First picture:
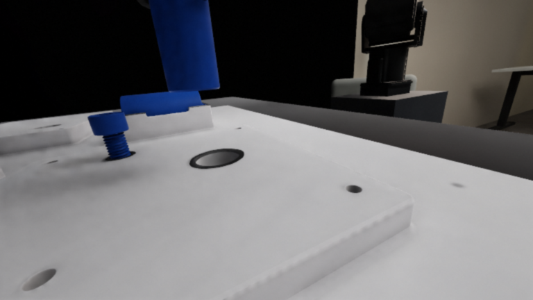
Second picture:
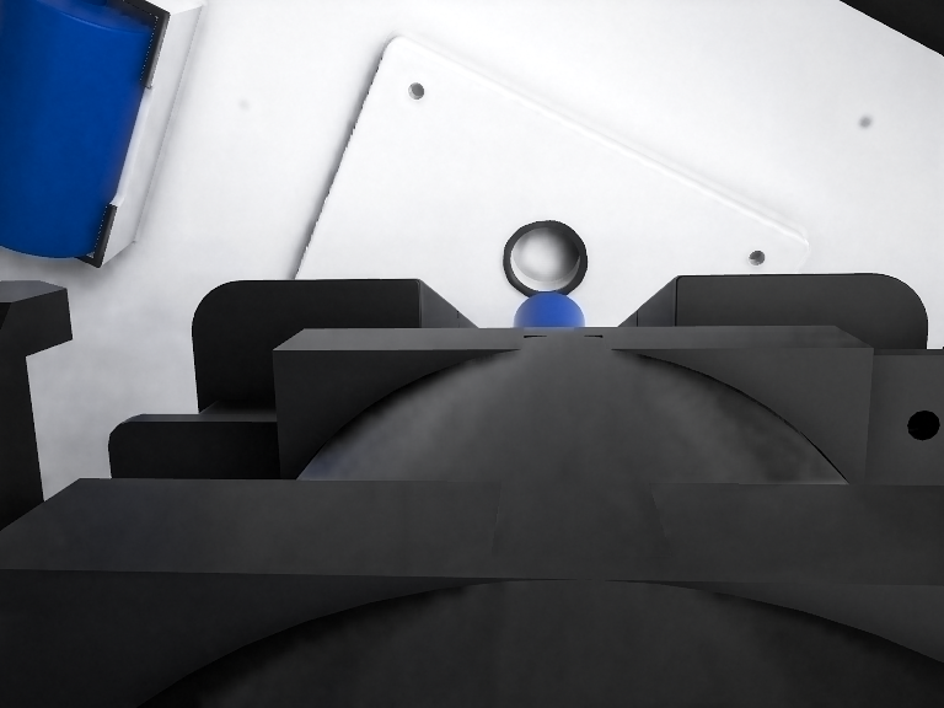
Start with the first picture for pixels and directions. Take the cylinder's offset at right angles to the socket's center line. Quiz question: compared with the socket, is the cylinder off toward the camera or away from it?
Toward it
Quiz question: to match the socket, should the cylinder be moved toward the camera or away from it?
Away from it
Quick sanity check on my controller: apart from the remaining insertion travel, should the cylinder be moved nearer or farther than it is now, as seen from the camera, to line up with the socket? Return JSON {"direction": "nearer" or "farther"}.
{"direction": "farther"}
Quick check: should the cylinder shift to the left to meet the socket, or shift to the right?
It should shift to the right.
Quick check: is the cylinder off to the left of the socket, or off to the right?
It's off to the left.
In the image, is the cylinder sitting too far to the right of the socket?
No
